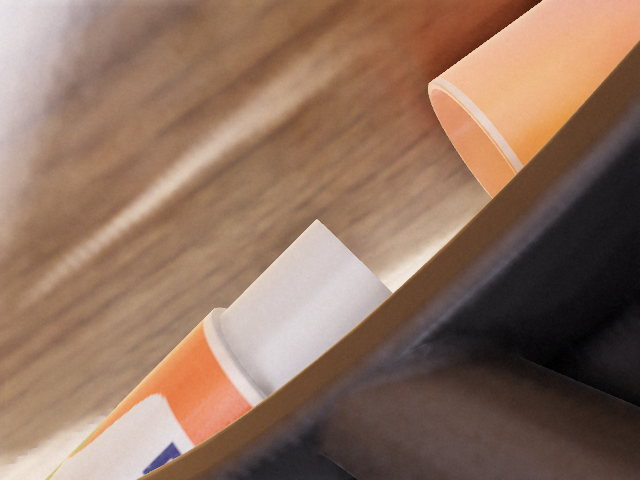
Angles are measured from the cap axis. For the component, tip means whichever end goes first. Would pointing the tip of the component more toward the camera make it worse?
No
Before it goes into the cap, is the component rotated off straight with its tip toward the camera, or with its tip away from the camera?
It's rotated with its tip away from the camera.
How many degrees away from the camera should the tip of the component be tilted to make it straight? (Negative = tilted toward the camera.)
-6°
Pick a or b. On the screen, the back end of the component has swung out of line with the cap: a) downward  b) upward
a
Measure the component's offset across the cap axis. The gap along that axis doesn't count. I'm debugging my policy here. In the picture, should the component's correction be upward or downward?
Upward
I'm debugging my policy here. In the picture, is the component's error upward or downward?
Downward
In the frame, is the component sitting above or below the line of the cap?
Below
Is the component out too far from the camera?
No
